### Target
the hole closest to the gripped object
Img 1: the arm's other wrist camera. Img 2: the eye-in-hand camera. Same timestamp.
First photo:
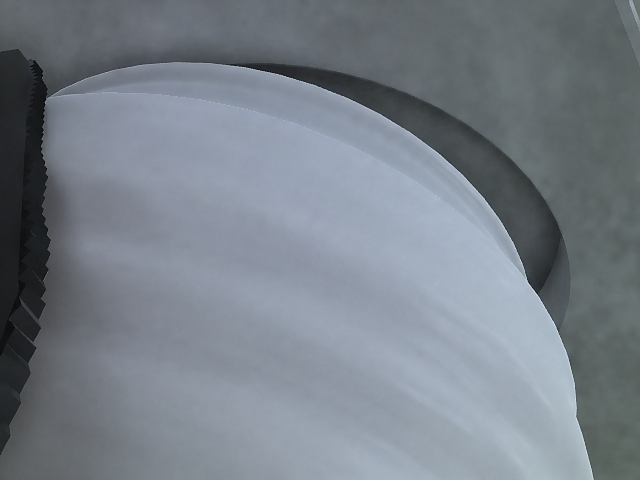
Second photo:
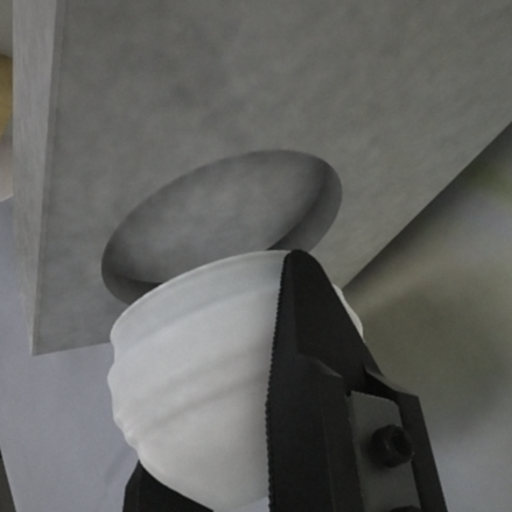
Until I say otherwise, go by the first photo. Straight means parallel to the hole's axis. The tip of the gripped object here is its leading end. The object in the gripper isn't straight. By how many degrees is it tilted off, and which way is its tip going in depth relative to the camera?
2°, tip away from the camera

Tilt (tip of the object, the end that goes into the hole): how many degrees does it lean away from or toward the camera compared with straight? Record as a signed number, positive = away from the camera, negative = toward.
2°

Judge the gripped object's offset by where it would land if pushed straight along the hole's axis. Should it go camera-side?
No.

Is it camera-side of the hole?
Yes.

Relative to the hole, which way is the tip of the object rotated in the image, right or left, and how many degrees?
Right, 3 degrees

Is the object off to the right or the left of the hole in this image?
The left
